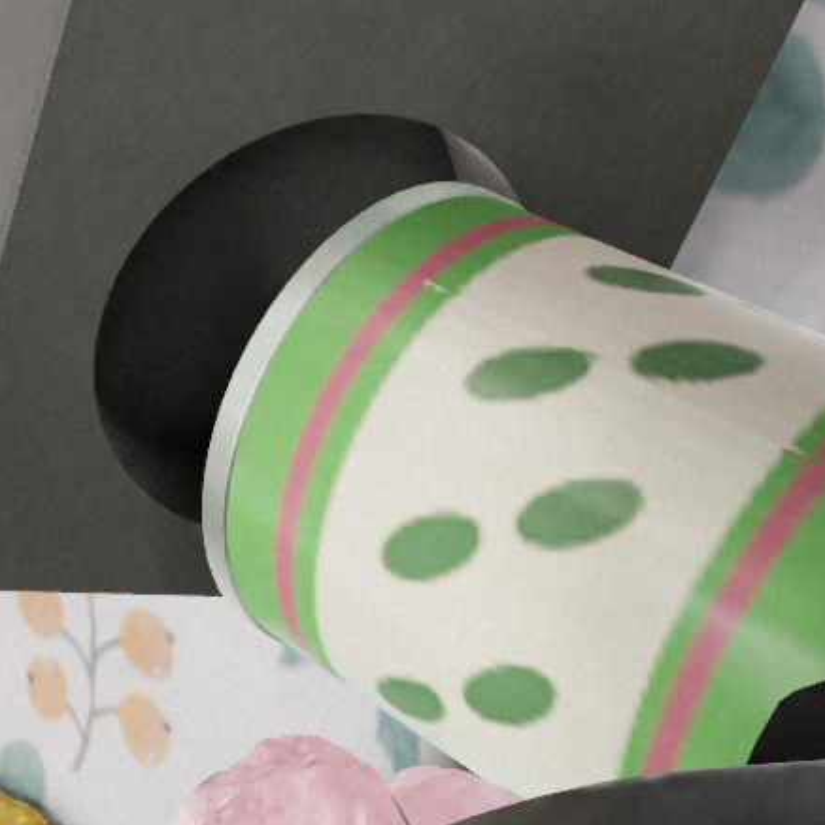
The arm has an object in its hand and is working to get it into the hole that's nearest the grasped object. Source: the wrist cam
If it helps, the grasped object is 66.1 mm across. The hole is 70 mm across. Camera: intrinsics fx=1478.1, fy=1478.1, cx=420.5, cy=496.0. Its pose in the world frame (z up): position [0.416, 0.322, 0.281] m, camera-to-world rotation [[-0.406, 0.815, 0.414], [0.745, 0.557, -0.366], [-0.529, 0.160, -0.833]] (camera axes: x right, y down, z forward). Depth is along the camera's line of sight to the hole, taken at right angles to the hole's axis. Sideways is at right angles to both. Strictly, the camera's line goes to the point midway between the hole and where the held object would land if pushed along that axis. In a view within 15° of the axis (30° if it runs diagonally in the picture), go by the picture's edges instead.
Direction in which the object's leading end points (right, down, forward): [-0.74, -0.42, 0.52]
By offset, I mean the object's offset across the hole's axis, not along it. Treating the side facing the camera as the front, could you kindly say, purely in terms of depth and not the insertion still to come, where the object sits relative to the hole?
In front of it
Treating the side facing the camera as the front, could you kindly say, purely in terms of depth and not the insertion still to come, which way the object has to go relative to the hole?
Toward the back
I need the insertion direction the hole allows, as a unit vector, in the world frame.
[0.00, -0.90, -0.44]
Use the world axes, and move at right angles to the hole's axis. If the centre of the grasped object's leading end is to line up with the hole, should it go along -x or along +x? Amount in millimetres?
+x, 0.8 mm
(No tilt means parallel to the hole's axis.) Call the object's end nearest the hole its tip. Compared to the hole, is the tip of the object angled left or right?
Left.
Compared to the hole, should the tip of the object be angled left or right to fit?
Right.
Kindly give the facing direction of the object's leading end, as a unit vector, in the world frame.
[0.17, -0.98, -0.11]
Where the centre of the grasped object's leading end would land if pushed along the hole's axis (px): (321, 334)
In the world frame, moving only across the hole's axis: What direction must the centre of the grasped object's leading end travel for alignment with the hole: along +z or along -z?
-z
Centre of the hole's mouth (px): (328, 341)
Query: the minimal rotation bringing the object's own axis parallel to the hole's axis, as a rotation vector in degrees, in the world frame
[19, 4, -9]
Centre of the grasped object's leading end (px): (387, 419)
